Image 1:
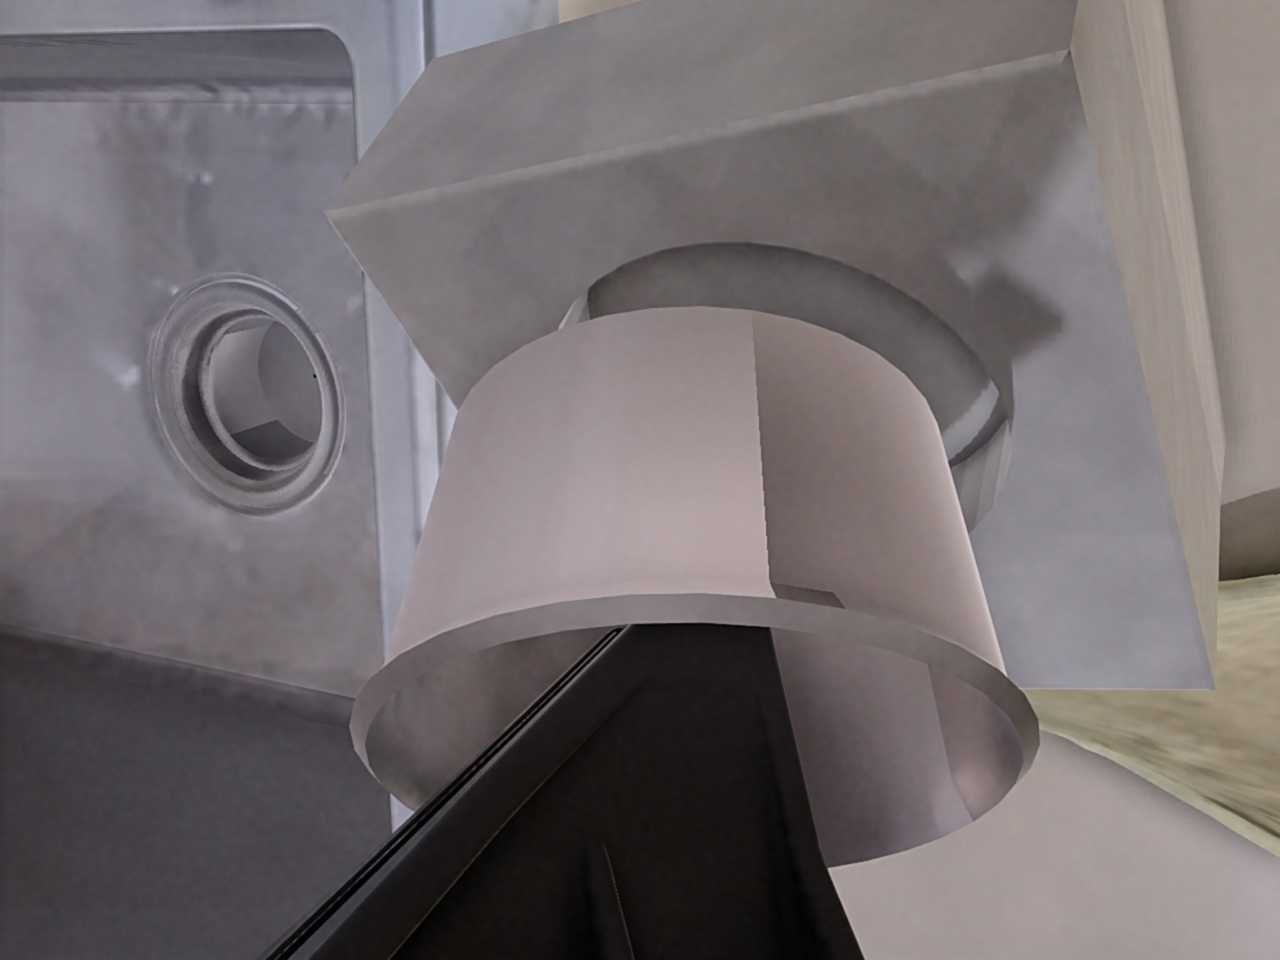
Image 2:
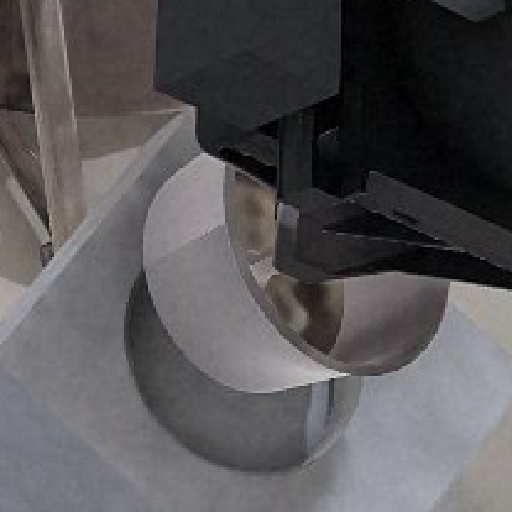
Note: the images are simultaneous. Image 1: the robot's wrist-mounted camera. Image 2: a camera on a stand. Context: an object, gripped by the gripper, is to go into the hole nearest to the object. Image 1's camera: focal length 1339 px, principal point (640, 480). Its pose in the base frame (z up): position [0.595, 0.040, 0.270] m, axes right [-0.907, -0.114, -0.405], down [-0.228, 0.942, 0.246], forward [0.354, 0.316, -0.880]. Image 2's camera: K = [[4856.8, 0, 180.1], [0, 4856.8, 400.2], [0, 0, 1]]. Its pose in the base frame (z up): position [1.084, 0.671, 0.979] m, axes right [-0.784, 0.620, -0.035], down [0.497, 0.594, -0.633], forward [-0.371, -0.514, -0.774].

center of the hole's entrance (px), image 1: (769, 429)
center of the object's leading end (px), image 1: (693, 468)
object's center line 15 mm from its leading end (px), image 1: (692, 581)
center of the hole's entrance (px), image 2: (245, 347)
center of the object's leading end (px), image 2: (237, 276)
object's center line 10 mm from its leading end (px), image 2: (265, 263)
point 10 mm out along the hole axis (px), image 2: (262, 334)
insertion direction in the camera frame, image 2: [-0.39, 0.28, 0.87]
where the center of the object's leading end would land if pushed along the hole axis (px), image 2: (201, 303)
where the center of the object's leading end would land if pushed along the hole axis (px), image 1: (737, 347)
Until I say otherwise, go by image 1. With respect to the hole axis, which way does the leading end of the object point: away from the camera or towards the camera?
towards
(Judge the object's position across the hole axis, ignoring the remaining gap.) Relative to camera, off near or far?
Near
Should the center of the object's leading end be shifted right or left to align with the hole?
right
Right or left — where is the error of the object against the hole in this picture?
Left
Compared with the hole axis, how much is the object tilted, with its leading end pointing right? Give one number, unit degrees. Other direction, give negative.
-16
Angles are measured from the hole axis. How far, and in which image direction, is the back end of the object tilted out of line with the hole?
16° to the right
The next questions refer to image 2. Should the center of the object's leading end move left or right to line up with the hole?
right
